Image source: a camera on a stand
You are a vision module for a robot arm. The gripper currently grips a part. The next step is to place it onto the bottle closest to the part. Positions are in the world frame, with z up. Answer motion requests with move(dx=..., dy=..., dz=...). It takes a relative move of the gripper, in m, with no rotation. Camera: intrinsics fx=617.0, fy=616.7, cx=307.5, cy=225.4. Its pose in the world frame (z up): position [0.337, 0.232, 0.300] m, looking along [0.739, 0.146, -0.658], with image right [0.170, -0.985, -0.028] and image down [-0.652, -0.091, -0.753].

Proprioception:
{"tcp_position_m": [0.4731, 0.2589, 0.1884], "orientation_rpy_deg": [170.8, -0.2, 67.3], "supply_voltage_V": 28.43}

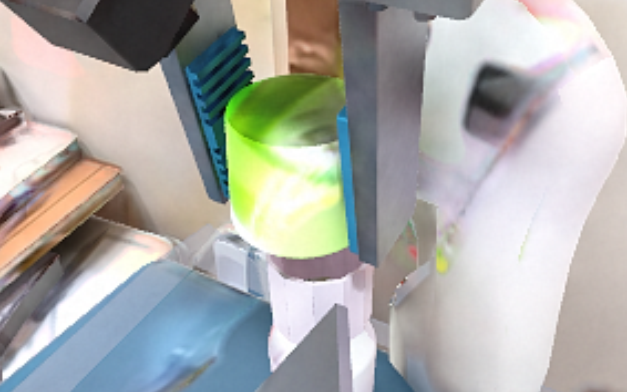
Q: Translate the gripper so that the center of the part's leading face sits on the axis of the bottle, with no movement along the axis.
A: move(dx=0.0071, dy=-0.0031, dz=0.0000)
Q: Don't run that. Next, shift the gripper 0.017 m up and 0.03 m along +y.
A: move(dx=0.0000, dy=0.0300, dz=0.0170)
